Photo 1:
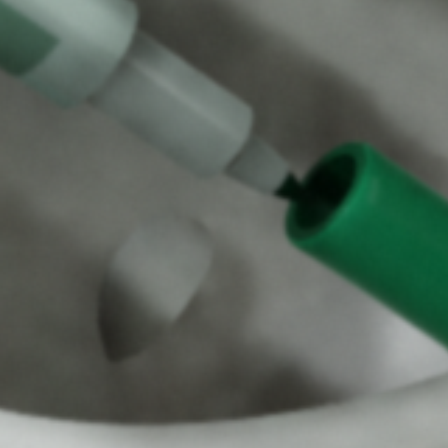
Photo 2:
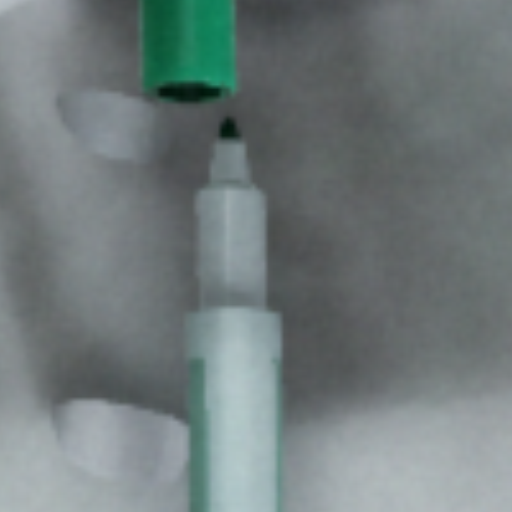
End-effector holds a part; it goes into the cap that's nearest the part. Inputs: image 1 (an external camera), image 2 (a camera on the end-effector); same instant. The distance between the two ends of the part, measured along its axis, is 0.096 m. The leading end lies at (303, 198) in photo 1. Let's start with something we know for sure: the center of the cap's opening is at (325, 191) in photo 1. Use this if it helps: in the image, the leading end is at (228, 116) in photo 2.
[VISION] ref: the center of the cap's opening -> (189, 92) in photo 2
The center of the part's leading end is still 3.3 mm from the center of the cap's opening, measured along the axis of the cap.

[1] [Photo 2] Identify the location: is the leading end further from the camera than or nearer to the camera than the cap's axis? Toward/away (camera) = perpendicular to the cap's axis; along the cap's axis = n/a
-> nearer
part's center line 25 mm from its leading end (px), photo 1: (60, 30)
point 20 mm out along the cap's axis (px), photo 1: (136, 62)
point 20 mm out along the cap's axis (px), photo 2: (193, 273)
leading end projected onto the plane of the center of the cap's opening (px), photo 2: (227, 87)
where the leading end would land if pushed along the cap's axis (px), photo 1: (333, 219)
